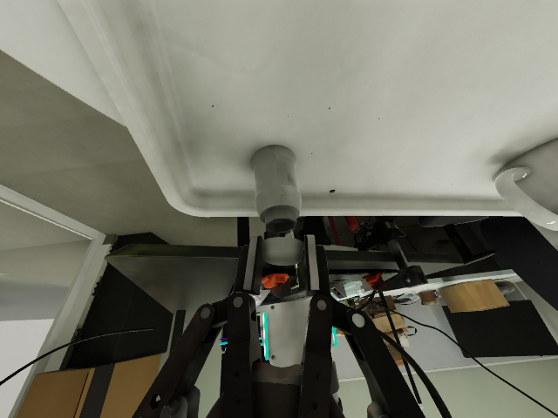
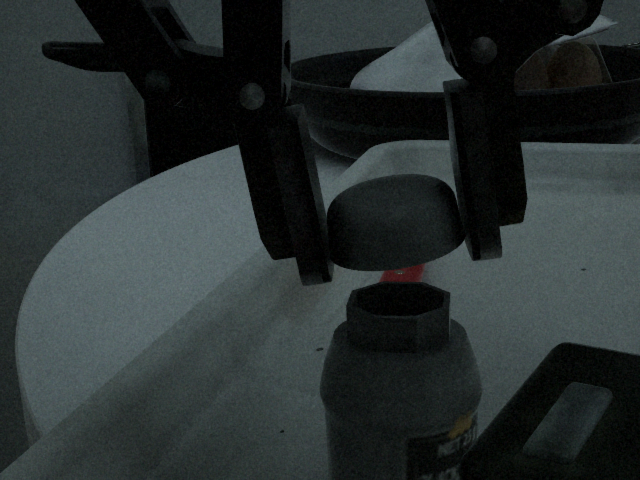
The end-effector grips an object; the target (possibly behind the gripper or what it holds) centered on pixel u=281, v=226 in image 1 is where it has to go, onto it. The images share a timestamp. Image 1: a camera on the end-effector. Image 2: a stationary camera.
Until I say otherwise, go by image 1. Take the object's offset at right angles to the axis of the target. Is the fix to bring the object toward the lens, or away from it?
Toward the lens, 1.6 mm.
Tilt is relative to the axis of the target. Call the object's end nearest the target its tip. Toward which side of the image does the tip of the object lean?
Right
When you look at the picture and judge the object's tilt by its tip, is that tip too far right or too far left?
The tip is too far right.
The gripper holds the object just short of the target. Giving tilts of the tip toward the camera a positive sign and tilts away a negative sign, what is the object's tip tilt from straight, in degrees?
+3°
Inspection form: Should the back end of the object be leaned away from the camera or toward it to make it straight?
The back end should be leaned 3° toward the camera.
